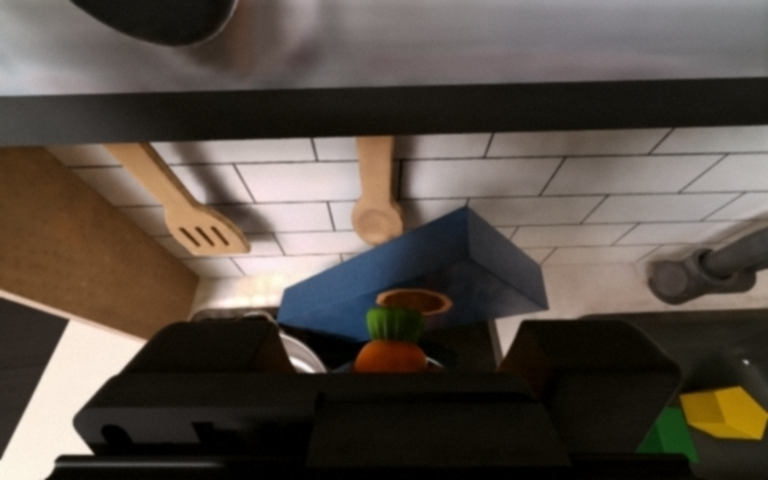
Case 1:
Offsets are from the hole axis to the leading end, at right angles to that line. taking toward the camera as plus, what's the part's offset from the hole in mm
+5 mm
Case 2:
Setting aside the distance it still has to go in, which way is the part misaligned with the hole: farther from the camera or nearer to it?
Nearer
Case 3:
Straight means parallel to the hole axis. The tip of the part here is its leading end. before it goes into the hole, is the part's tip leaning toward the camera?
yes
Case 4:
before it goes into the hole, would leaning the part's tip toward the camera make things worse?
yes
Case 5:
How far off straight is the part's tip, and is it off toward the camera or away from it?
5.3°, toward the camera
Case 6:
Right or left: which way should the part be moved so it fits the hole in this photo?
right
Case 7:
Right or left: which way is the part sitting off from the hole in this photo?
left
